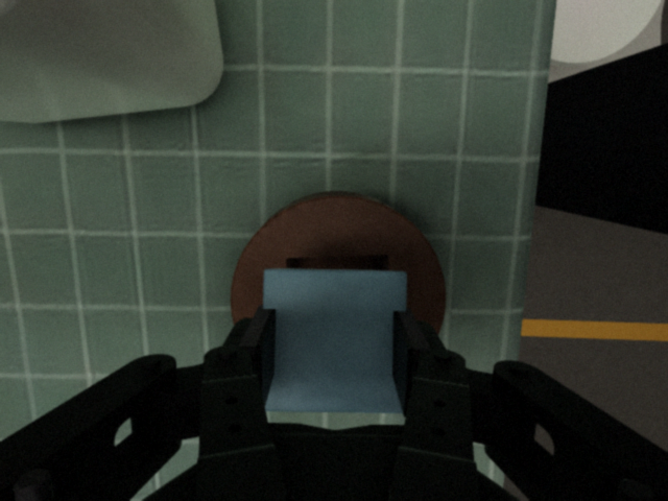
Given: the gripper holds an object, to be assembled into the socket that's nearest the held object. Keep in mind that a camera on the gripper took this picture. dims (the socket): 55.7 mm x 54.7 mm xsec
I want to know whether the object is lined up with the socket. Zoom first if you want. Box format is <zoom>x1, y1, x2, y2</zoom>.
<zoom>180, 211, 470, 501</zoom>
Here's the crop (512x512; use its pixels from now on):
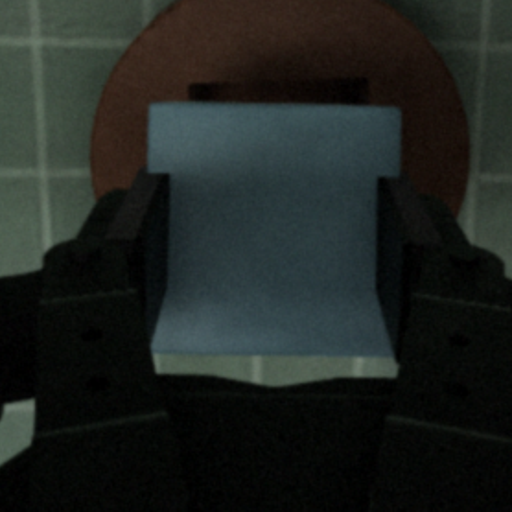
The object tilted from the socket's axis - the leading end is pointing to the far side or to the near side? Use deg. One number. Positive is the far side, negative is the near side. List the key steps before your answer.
Leading end at [271, 196]
50 mm back along its center line: [272, 228]
If it were straight, that would be at [275, 289]
The difference has a component of 57.4 px to the near side
At about 4.52 px/mm, that's 57.4 / 4.52 = 12.7 mm
Its rear end leans asin(12.7 / 50) = 15° that way, so its leading end points to the far side
=> 15
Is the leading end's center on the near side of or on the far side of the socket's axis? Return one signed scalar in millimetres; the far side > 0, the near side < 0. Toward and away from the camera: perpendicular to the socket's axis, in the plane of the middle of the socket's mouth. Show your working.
Leading end at [271, 196], socket at [281, 164]
Gap along the axis ≈ 32.7 mm
Pushed straight in, it lands at [269, 156]
Its miss has a component of 8.8 px to the near side
Scale that way ≈ 3.02 px/mm
Offset = 8.8 / 3.02 = 2.9 mm
=> -2.9
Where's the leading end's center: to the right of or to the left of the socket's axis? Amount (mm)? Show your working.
Leading end at [271, 196], socket at [281, 164]
Gap along the axis ≈ 32.7 mm
Pushed straight in, it lands at [269, 156]
Its miss has a component of 11.4 px left
Scale that way ≈ 3.18 px/mm
Offset = 11.4 / 3.18 = 3.6 mm
=> 3.6 mm left
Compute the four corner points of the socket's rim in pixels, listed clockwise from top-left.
[187, 83], [369, 77], [369, 242], [196, 248]
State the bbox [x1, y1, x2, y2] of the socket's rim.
[187, 77, 369, 248]
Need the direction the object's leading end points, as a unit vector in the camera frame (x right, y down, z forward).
[-0.01, 0.04, 1.00]
